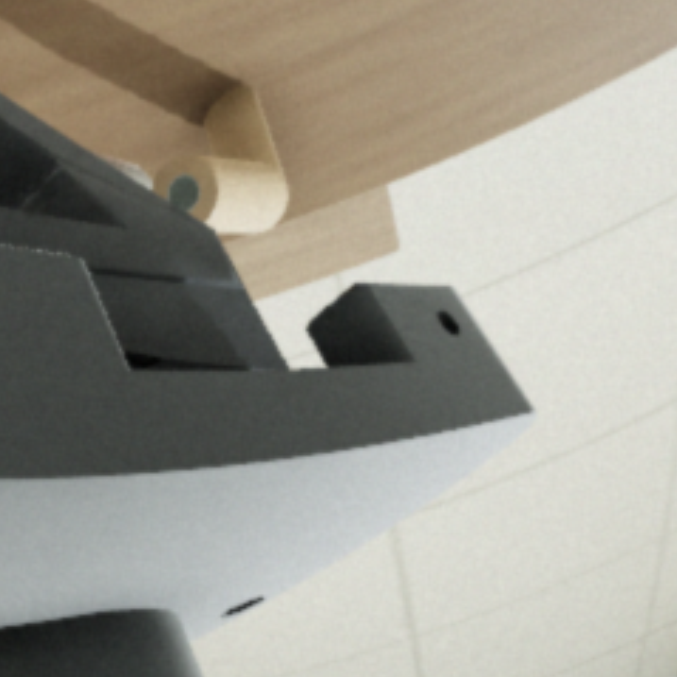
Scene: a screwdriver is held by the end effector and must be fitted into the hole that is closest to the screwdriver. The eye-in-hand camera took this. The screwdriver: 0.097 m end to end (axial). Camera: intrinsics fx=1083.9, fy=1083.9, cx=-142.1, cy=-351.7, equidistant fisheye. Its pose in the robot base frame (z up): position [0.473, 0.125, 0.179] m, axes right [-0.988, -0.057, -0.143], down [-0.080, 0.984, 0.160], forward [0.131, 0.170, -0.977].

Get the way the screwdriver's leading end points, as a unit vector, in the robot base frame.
[-0.87, 0.45, -0.20]
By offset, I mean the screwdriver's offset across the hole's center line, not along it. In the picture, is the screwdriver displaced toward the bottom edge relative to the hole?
No
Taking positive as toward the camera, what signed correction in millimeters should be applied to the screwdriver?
+2.7 mm
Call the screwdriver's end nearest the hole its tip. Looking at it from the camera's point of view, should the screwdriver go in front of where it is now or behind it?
front
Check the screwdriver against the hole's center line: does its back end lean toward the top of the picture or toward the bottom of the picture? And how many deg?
Unclear from this view: probably between 33° up and 6° down. A closer look or another angle would help.
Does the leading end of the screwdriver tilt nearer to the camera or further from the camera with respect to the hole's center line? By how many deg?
Hard to tell from this view: somewhere between 45° nearer and 5° nearer. I'd look again from closer, or from another side.
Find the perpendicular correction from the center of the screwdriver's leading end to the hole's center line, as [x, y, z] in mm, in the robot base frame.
[-2.0, -0.5, 2.0]
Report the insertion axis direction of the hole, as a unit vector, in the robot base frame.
[-0.69, 0.45, -0.57]
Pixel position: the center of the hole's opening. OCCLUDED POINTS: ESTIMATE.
(183, 193)
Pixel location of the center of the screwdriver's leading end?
(149, 186)
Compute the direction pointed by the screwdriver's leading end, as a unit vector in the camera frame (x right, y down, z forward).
[0.86, 0.48, 0.16]
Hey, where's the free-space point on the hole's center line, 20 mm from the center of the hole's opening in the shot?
(109, 188)
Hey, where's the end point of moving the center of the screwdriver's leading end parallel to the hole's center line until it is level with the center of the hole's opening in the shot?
(169, 188)
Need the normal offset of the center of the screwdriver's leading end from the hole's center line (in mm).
2.8 mm
